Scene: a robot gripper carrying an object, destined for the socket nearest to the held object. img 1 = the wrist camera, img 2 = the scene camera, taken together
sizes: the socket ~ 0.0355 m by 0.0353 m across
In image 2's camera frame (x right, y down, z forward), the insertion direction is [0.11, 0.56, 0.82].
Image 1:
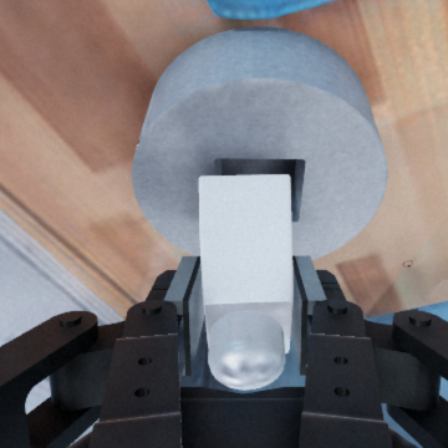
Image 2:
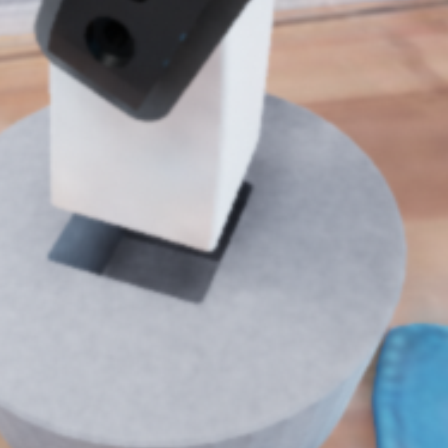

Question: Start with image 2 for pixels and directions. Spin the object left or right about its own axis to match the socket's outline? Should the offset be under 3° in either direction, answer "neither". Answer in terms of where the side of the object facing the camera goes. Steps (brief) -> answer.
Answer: Across its leading end, its midline runs from (83, 151) to (237, 192)
Matched to the socket, that would run from (84, 149) to (237, 194)
So it's rolled about 2° right
So: neither
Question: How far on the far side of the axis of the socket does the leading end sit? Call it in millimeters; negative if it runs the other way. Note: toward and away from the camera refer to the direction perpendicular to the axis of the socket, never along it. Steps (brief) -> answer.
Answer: Image 2: leading end at (158, 171), socket at (152, 220)
Image 1: leading end at (245, 209), socket at (259, 192)
Let g be the gap along the axis, d the offset away from image 2's camera, and s the offset to the right in image 2
s ≈ 2.0 mm
In image 2 it looks 10.2 mm out along the axis: 0.68 g + 0.73 d - 0.01 s = 10.2
In image 1 it looks -5.4 mm across the axis (right is positive): -0.92 d - 0.39 s = -5.4
Solving: g = 9.6 mm, d = 5.0 mm
So: 5.0
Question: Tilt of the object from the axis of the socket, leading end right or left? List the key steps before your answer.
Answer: Leading end at (158, 171)
10 mm back along its center line: (160, 134)
If it were straight, that would be at (156, 133)
The difference has a component of 4.0 px right
At about 5.11 px/mm, that's 4.0 / 5.11 = 0.8 mm
Its back end leans asin(0.8 / 10) = 5° that way, so its leading end points left
So: Left
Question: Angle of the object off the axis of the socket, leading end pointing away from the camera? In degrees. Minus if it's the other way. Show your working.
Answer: If it were straight, the object would be seen about 47° from end-on
It's seen about 45° from end-on
Its back end leans 47 - 45 = 2° closer to the camera, so its leading end points farther from the camera
So: 2
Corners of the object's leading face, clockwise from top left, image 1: (198, 175), (290, 172), (288, 239), (206, 241)
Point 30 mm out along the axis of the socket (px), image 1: (259, 248)
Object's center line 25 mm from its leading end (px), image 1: (245, 254)
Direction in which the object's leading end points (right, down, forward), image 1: [0.00, -0.63, 0.78]
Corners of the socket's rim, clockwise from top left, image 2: (111, 152), (254, 184), (202, 305), (44, 259)
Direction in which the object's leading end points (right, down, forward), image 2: [0.03, 0.53, 0.85]
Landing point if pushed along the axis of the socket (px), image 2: (159, 203)
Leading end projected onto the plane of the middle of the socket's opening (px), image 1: (246, 192)
